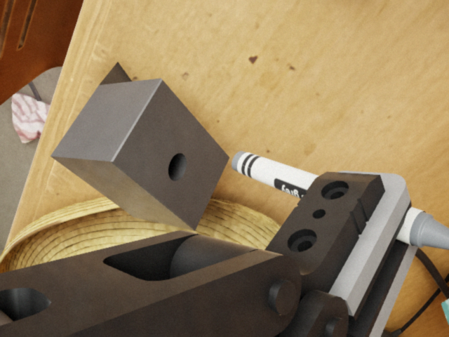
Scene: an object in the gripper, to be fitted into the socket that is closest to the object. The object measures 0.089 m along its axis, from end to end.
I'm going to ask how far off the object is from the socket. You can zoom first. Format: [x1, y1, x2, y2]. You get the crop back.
[90, 50, 300, 260]
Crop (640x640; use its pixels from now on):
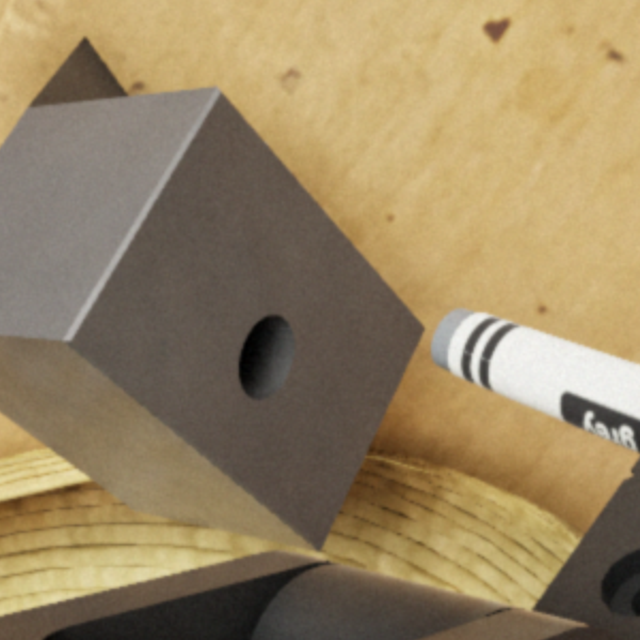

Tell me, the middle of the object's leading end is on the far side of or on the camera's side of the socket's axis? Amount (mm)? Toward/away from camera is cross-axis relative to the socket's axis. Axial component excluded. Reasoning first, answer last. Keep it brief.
Leading end at (449, 336), socket at (267, 357)
Gap along the axis ≈ 27.4 mm
Pushed straight in, it lands at (296, 326)
Its miss has a component of 27.2 px away from the camera
Scale that way ≈ 5.11 px/mm
Offset = 27.2 / 5.11 = 5.3 mm
So: 5.3 mm to the far side

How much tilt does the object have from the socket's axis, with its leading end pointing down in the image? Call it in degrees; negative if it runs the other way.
-10

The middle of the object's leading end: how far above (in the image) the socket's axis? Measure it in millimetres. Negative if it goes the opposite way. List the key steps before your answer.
Leading end at (449, 336), socket at (267, 357)
Gap along the axis ≈ 27.4 mm
Pushed straight in, it lands at (296, 326)
Its miss has a component of 32.7 px up in the image
Scale that way ≈ 7.18 px/mm
Offset = 32.7 / 7.18 = 4.6 mm
So: 4.6

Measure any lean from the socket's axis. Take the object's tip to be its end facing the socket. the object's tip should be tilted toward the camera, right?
yes

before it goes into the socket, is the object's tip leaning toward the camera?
no
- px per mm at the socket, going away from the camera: 5.2
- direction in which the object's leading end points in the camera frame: [-0.53, -0.22, 0.82]
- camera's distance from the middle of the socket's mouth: 17.4 cm
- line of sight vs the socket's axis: 44 degrees
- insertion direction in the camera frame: [-0.77, -0.06, 0.64]
